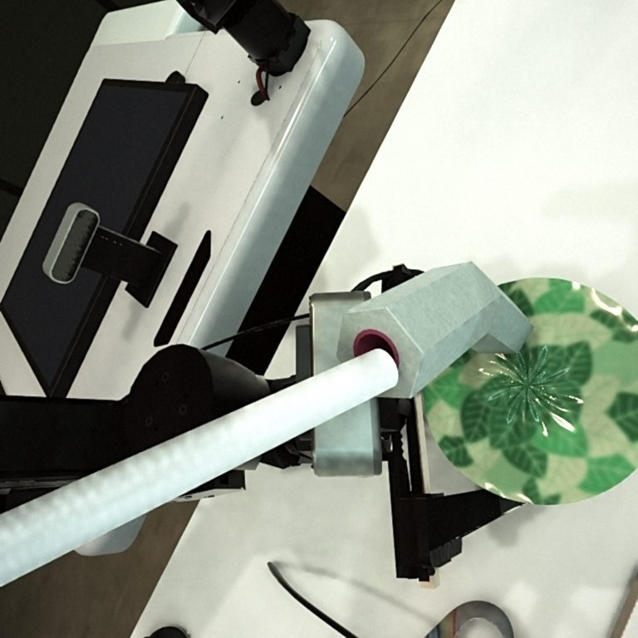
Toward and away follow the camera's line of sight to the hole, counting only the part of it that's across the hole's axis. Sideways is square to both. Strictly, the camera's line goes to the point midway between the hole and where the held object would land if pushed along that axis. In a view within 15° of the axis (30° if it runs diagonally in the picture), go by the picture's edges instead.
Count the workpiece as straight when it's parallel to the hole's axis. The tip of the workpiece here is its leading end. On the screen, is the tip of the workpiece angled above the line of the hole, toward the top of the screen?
No

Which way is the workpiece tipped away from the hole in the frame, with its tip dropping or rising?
dropping

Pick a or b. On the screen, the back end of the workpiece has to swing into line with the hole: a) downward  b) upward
a

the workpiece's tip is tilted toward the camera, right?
yes

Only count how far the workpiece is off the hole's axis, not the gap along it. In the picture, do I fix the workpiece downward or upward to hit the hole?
Fix it upward in the picture.

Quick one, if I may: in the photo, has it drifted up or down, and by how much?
Down, 4 mm

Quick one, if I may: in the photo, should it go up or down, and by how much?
Up, 4 mm

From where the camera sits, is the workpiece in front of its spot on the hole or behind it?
in front
